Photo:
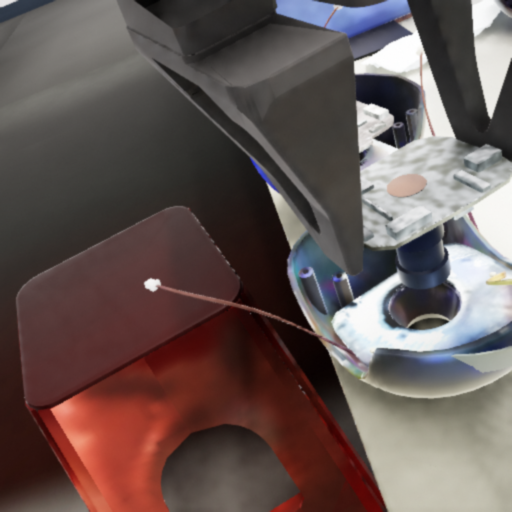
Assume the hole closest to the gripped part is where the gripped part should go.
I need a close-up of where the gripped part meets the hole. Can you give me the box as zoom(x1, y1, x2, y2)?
zoom(232, 130, 512, 410)
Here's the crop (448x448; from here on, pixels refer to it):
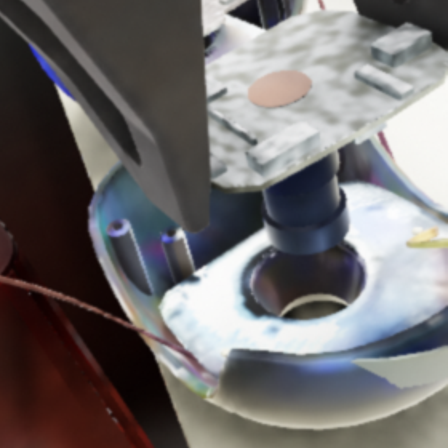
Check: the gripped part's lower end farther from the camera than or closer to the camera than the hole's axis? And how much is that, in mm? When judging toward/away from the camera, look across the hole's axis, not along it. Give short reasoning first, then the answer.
Lower end at (307, 228), hole at (307, 276)
Gap along the axis ≈ 16.2 mm
Pushed straight in, it lands at (318, 285)
Its miss has a component of 10.2 px closer to the camera
Scale that way ≈ 3.44 px/mm
Offset = 10.2 / 3.44 = 3.0 mm
=> Closer, 3.0 mm
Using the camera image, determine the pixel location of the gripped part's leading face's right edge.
(350, 220)
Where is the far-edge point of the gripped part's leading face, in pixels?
(302, 202)
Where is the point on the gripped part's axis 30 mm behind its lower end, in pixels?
(282, 104)
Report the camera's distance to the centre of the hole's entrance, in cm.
20.1 cm
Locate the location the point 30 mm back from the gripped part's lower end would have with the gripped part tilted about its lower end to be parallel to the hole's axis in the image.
(284, 105)
